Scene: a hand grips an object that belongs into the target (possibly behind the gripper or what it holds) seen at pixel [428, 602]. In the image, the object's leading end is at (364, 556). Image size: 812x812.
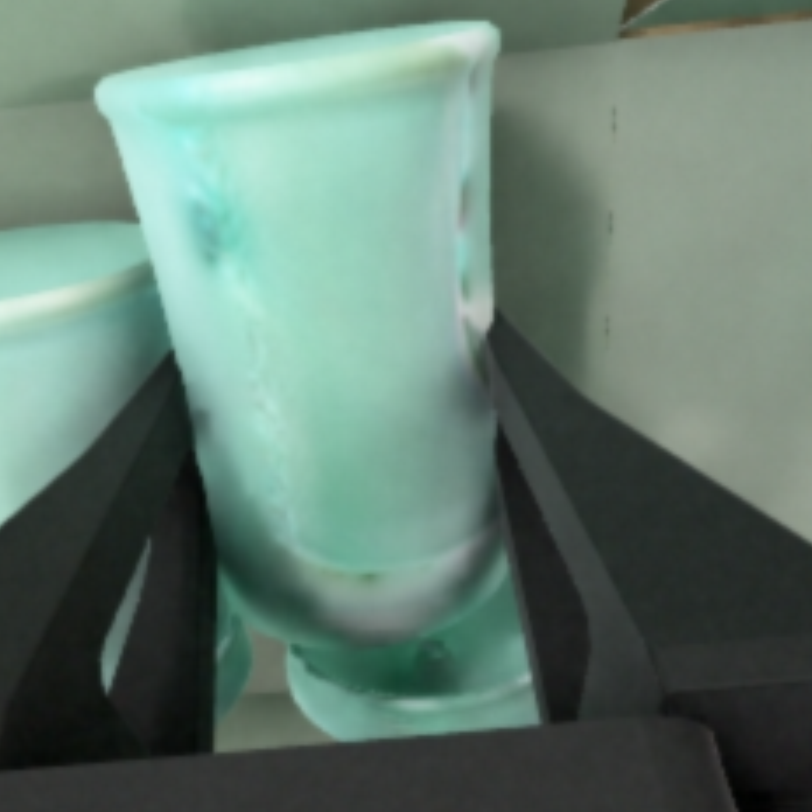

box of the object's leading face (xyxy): [223, 484, 509, 649]
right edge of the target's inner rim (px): (569, 589)
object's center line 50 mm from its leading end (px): (322, 255)
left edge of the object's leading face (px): (223, 571)
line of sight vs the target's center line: 54°
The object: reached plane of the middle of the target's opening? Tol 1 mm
no
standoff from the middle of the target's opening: 12.9 mm
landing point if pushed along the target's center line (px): (372, 620)
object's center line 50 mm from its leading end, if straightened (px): (329, 252)
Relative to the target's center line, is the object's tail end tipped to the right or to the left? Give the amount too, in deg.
left, 1°
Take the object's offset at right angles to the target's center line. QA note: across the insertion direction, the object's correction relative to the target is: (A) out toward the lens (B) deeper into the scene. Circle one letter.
B
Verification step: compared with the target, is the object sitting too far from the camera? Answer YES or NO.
NO
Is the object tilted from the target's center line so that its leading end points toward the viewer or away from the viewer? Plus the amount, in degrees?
away, 1°
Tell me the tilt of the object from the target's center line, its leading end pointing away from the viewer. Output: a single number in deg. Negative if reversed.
1
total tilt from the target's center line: 2°
